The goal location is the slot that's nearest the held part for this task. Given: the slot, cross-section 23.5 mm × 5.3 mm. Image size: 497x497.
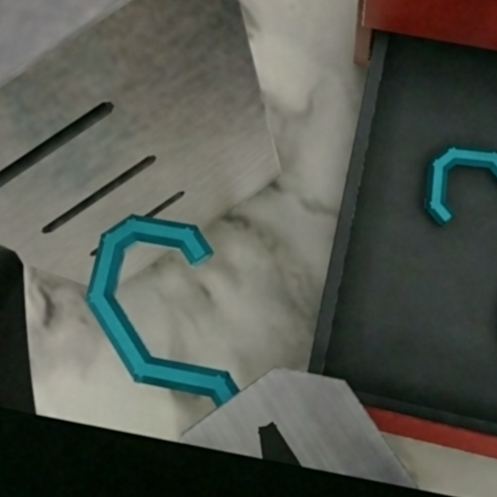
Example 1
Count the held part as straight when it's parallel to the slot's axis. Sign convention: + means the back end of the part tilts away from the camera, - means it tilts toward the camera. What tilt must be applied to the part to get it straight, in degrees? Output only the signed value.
+3

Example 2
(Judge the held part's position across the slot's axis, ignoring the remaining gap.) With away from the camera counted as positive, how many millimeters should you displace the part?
-2 mm

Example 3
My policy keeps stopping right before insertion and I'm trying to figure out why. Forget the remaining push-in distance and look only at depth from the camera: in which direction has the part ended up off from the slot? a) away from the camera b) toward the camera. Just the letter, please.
a

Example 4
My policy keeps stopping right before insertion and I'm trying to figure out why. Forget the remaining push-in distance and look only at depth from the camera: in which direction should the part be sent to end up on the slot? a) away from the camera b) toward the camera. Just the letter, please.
b
